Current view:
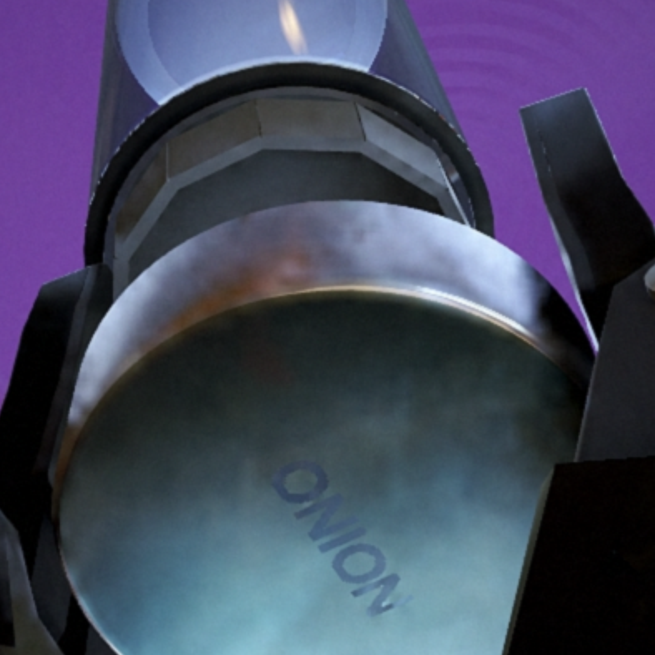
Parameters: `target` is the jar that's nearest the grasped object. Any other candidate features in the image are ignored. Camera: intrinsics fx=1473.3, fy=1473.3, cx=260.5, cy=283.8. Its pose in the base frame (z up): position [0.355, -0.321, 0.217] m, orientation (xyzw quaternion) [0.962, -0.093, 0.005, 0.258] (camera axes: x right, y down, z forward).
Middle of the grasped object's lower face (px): [337, 436]
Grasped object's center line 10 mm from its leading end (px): [340, 513]
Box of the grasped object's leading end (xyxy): [73, 198, 603, 635]
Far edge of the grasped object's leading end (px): [369, 634]
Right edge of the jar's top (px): [485, 274]
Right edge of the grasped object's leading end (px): [605, 405]
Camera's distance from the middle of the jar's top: 14.6 cm
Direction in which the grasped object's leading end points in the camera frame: [0.02, -0.49, 0.87]
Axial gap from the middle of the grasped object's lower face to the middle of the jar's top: 27.1 mm
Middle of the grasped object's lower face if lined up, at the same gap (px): [324, 472]
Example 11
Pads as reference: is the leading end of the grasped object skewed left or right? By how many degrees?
0°
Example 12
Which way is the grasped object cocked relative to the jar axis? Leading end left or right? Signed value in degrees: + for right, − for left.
5
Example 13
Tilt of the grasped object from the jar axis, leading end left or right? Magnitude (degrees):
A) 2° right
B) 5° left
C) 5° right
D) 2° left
C
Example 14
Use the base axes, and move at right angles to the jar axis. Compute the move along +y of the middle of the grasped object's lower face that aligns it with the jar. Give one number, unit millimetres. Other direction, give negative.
-3.3
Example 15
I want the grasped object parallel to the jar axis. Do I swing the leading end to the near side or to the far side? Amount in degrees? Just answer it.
Near side, 1°
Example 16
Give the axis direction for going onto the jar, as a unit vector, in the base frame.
[0.00, 0.00, -1.00]
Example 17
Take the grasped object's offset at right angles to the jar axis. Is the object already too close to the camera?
Yes
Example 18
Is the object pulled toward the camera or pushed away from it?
pulled
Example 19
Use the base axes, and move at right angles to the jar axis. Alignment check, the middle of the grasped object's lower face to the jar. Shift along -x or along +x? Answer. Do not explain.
-x
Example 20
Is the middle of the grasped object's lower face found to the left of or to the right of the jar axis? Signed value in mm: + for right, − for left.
1.6
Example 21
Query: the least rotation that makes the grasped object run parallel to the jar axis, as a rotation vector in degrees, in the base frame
[1, 5, 0]
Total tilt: 5°
